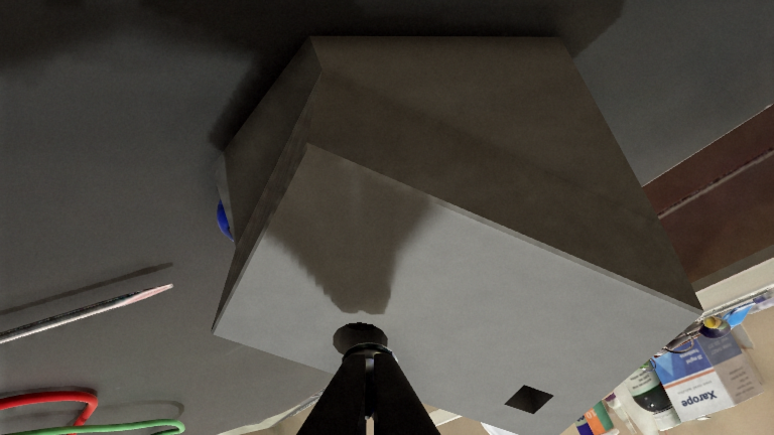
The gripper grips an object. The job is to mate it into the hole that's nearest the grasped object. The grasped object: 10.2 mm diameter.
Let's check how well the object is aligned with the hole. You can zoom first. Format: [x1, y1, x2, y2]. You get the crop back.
[260, 195, 500, 435]
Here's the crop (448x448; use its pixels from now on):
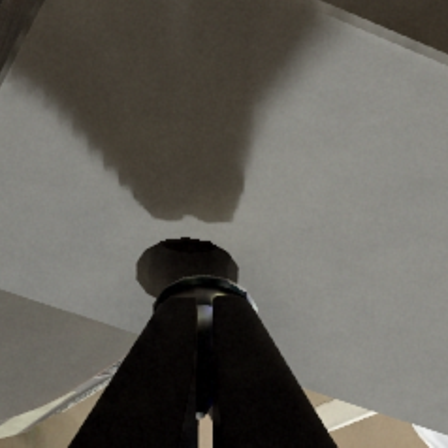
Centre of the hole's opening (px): (186, 273)
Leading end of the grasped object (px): (205, 301)
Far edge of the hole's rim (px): (185, 306)
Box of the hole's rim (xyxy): [135, 237, 238, 306]
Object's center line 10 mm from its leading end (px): (201, 388)
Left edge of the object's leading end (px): (152, 298)
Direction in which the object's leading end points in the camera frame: [0.02, -0.62, 0.78]
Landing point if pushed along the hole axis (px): (209, 227)
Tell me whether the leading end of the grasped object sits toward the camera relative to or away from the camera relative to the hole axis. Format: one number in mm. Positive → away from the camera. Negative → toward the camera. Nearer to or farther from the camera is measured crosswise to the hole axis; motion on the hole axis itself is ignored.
-7.3
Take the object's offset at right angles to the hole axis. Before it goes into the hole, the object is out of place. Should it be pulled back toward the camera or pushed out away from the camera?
Pushed out
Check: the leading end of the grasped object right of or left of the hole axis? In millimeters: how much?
2.0 mm right
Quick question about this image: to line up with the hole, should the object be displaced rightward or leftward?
It should be displaced leftward.
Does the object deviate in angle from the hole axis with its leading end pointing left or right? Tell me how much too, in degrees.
0.0°
